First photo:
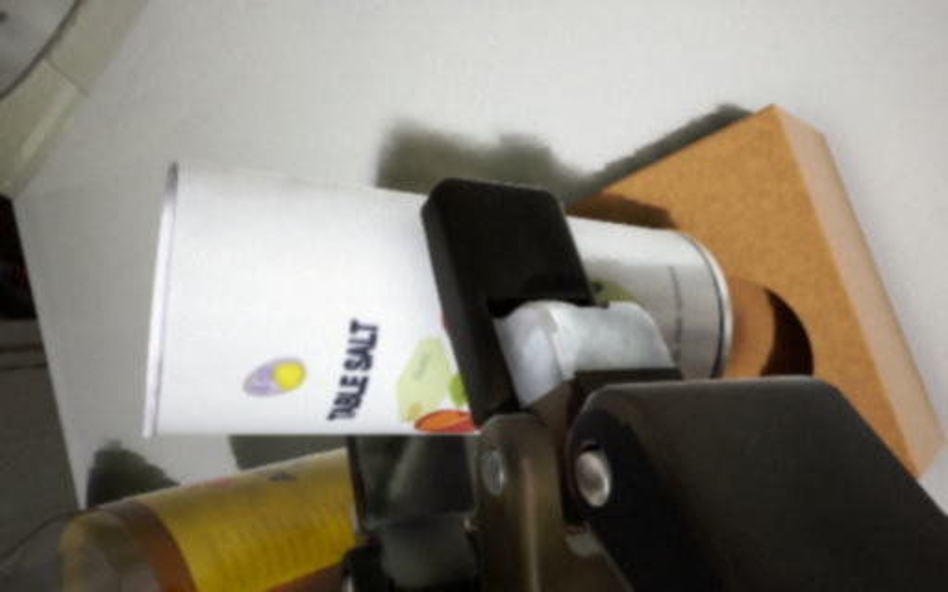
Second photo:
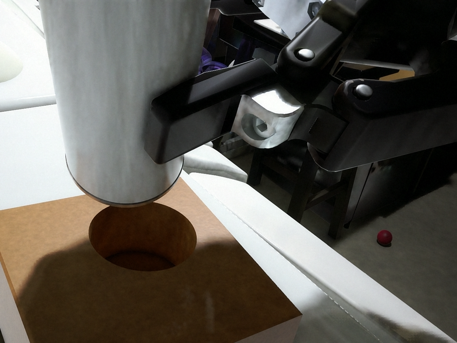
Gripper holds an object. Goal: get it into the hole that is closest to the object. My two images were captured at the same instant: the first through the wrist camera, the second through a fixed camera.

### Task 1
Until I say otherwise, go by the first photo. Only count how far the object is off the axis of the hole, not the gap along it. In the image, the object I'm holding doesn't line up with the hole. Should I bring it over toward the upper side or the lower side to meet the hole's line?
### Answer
lower
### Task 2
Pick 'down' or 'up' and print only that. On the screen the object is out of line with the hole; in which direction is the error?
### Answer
up
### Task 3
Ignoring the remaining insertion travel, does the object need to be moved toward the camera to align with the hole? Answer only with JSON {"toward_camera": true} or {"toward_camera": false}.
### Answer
{"toward_camera": false}
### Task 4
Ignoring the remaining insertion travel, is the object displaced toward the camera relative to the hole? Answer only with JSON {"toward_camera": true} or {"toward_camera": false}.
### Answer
{"toward_camera": true}
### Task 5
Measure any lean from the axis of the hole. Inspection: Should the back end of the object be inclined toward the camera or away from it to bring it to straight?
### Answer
The back end should be inclined 24.6° toward the camera.
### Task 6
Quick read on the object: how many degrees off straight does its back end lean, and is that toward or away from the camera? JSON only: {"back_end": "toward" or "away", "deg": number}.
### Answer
{"back_end": "away", "deg": 24.6}
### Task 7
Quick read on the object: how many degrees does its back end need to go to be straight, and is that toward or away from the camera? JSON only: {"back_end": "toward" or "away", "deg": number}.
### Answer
{"back_end": "toward", "deg": 24.6}
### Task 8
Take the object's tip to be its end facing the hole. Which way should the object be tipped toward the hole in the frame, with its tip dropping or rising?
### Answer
rising
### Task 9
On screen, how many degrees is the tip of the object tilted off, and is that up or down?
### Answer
11.3°, down
